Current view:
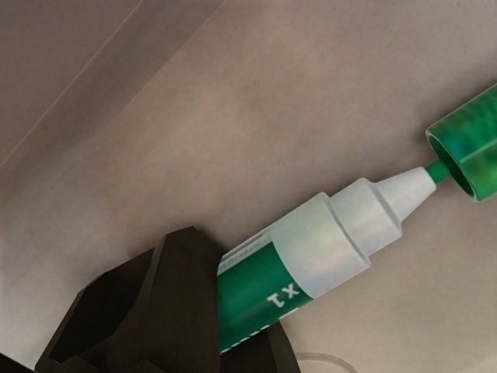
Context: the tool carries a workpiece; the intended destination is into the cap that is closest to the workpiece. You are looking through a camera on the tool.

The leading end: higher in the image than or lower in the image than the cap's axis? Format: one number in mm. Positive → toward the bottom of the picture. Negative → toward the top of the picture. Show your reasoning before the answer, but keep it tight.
Leading end at [446, 166], cap at [450, 165]
Gap along the axis ≈ 1.0 mm
Pushed straight in, it lands at [450, 163]
Its miss has a component of 1.8 px toward the top of the picture
Scale that way ≈ 5.39 px/mm
Offset = 1.8 / 5.39 = 0.3 mm
=> -0.3

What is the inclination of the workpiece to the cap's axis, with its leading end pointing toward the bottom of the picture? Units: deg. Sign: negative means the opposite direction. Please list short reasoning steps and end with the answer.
Leading end at [446, 166]
50 mm back along its center line: [234, 297]
If it were straight, that would be at [234, 294]
The difference has a component of 2.1 px toward the bottom of the picture
At about 4.75 px/mm, that's 2.1 / 4.75 = 0.4 mm
Its rear end leans asin(0.4 / 50) = 0° that way
=> 0

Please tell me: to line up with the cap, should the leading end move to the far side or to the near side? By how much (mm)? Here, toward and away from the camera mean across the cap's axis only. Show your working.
Leading end at [446, 166], cap at [450, 165]
Gap along the axis ≈ 1.0 mm
Pushed straight in, it lands at [450, 163]
Its miss has a component of 1.7 px to the near side
Scale that way ≈ 0.79 px/mm
Offset = 1.7 / 0.79 = 2.2 mm
=> far side, 2.2 mm

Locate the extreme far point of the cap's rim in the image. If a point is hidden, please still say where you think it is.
[446, 168]

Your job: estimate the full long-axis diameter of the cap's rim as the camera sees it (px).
75 px

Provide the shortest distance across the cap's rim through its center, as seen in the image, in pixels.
11 px

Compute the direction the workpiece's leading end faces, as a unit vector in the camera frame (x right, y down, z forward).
[0.80, -0.55, -0.23]
